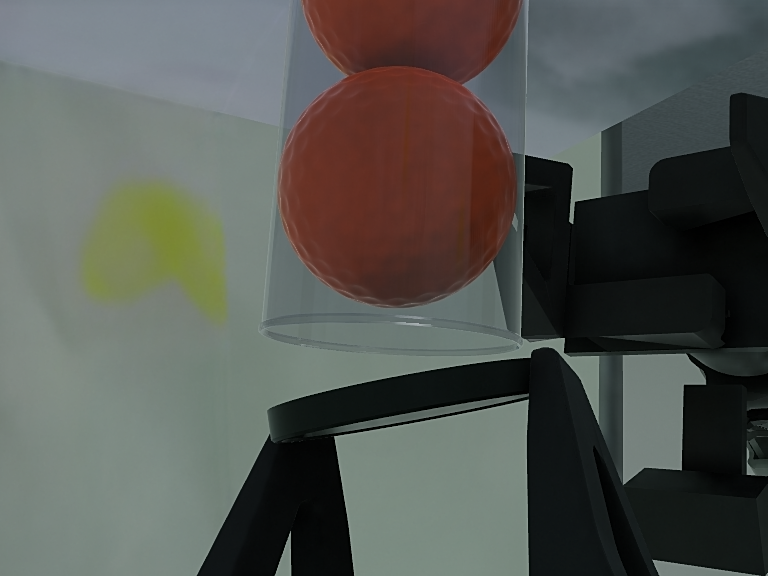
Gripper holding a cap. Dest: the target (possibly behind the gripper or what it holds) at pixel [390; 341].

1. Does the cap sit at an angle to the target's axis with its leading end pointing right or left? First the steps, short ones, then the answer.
Leading end at [408, 387]
10 mm back along its center line: [419, 447]
If it were straight, that would be at [405, 448]
The difference has a component of 14.1 px right
At about 6.09 px/mm, that's 14.1 / 6.09 = 2.3 mm
Its back end leans asin(2.3 / 10) = 13° that way, so its leading end points left
Final answer: left

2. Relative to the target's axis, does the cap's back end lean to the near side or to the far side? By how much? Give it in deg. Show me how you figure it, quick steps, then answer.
If it were straight, the cap would be seen about 87° from end-on
It's seen about 86° from end-on
Its back end leans 87 - 86 = 1° to the near side, so its leading end points to the far side
Final answer: near side, 1°
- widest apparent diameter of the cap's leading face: 286 px
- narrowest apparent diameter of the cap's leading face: 23 px
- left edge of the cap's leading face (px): [268, 412]
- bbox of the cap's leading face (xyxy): [267, 357, 549, 413]
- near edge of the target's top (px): [389, 323]
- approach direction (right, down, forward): [0.06, -0.98, 0.19]
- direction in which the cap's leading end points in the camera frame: [-0.17, -0.96, 0.21]
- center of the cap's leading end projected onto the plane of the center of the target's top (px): [410, 339]
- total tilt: 13°
